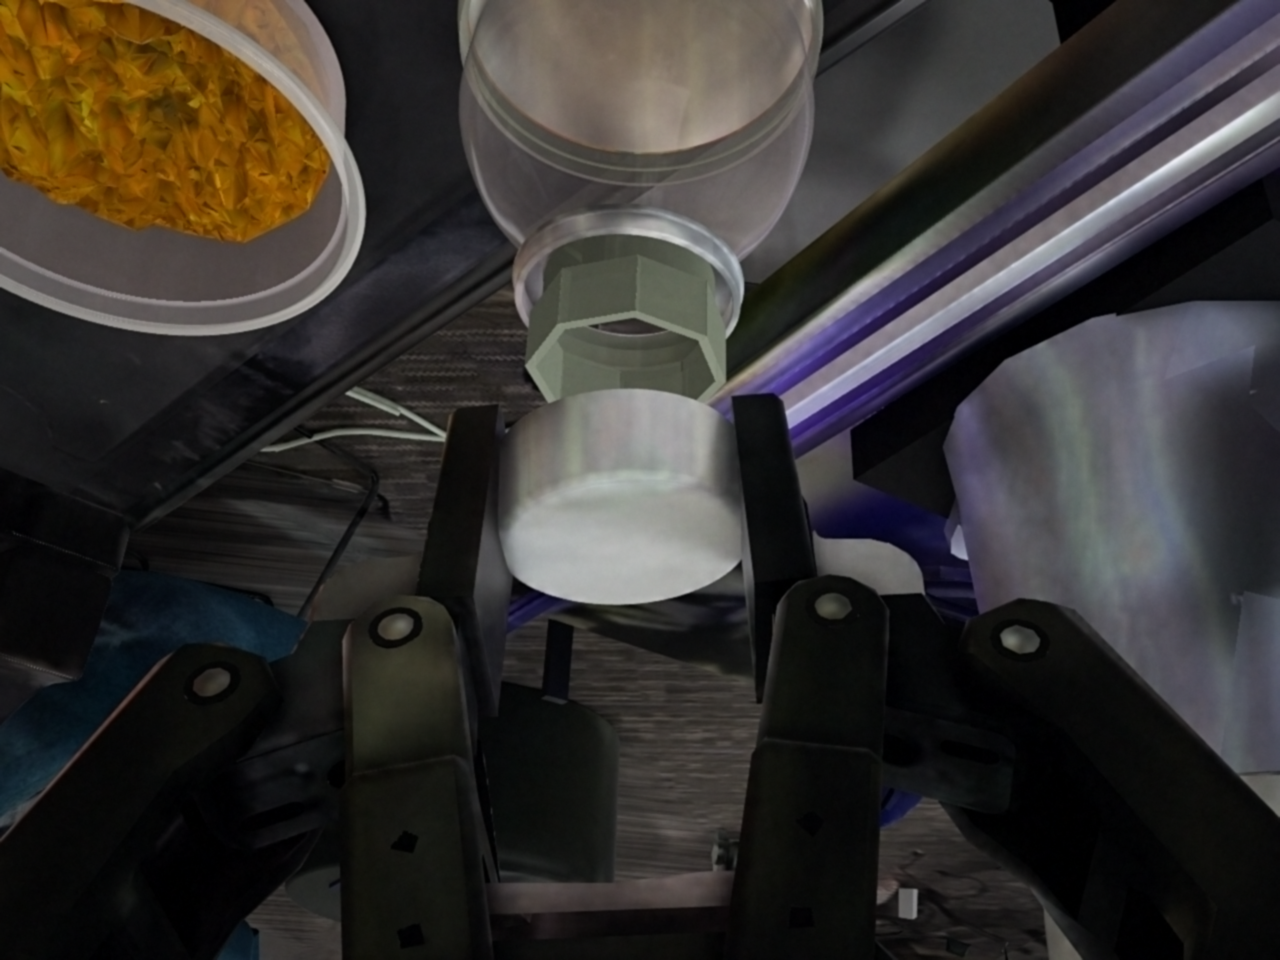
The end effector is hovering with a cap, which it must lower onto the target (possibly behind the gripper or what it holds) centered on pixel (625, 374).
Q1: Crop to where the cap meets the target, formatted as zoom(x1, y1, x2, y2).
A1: zoom(410, 200, 780, 570)
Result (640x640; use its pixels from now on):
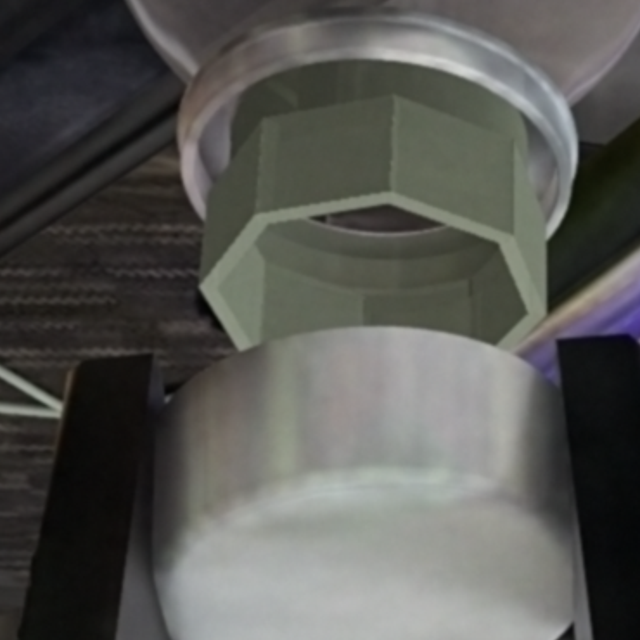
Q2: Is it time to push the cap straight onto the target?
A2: No. Tilt the cap's rear end 5° left, pivoting on its leading end. Move the cap 2 mm away from the camera. Then guide it straight on.
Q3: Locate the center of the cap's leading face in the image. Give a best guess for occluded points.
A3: (363, 453)
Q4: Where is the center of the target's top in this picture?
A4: (373, 301)
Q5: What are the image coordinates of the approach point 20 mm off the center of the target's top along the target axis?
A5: (363, 505)
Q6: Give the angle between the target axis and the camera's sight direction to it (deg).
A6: 54
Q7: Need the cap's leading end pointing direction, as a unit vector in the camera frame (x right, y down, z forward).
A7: [-0.05, -0.85, 0.53]
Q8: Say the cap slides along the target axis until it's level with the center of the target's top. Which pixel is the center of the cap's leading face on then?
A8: (372, 290)
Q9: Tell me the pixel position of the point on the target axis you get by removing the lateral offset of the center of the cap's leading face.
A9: (365, 463)
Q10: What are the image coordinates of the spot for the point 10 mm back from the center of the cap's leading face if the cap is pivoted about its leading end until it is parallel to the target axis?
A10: (358, 563)
